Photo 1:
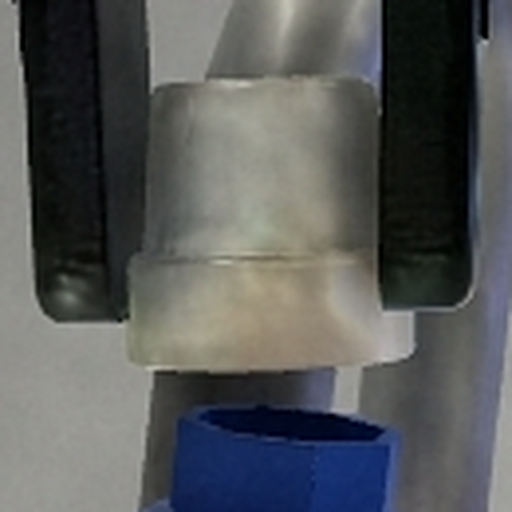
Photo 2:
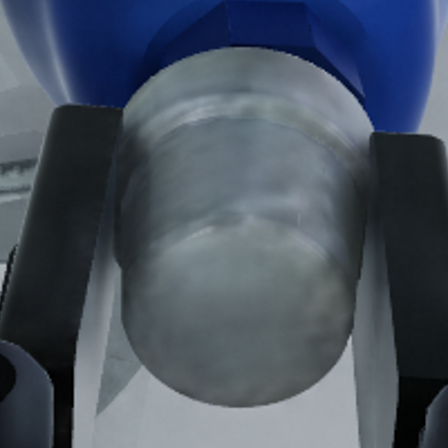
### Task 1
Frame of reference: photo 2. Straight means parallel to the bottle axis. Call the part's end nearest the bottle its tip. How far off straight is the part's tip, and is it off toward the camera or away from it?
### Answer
2.0°, away from the camera
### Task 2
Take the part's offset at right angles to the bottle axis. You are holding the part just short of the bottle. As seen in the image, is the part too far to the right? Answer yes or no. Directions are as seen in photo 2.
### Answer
No
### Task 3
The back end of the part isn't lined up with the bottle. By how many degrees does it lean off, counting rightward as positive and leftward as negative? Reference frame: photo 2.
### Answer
-6.2°
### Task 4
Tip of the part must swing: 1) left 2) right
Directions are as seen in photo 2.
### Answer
1
